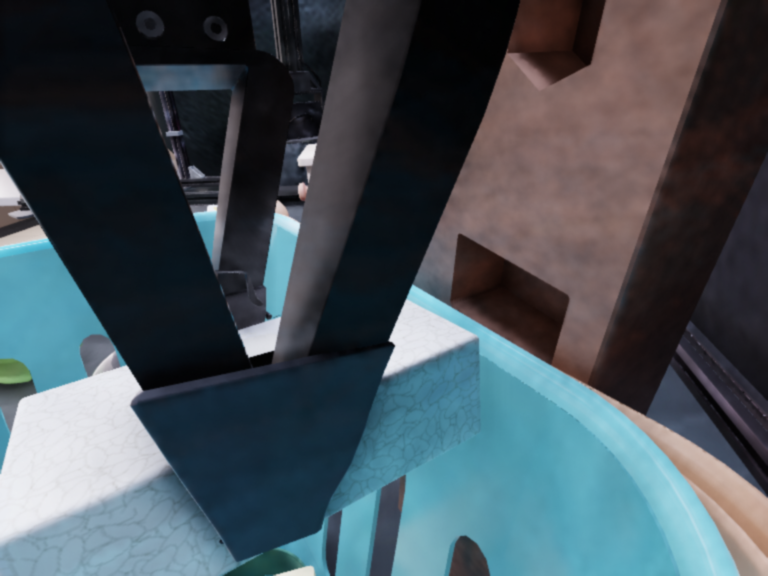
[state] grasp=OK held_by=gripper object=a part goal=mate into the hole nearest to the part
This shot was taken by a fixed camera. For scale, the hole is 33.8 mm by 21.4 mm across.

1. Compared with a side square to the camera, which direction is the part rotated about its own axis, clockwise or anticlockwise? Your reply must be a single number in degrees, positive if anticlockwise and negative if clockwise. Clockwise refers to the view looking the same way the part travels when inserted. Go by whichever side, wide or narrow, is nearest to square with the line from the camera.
-35.0

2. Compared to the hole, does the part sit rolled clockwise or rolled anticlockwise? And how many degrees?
12.3° anticlockwise

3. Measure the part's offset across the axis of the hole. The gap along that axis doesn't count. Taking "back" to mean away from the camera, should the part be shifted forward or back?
back

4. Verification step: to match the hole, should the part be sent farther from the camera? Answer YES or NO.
YES

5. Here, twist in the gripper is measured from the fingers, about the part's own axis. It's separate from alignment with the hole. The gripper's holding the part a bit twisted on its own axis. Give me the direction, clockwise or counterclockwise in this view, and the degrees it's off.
Clockwise, 9.4°

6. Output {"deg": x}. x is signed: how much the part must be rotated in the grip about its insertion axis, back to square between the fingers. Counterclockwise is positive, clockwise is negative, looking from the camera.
{"deg": 9.4}

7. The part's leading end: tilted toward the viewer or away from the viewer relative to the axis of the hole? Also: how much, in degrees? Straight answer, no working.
0.3° toward

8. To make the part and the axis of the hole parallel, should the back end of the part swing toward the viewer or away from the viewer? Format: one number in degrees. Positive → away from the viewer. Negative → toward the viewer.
-0.3
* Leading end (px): [426, 351]
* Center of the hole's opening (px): [500, 300]
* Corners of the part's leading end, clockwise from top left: [380, 283], [481, 335], [483, 433], [388, 362]
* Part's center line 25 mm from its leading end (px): [316, 397]
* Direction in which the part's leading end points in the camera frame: [0.85, -0.27, 0.46]
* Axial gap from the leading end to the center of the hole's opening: 23.8 mm
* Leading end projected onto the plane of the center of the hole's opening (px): [509, 317]
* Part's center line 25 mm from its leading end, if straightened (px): [316, 396]
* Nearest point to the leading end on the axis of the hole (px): [417, 332]
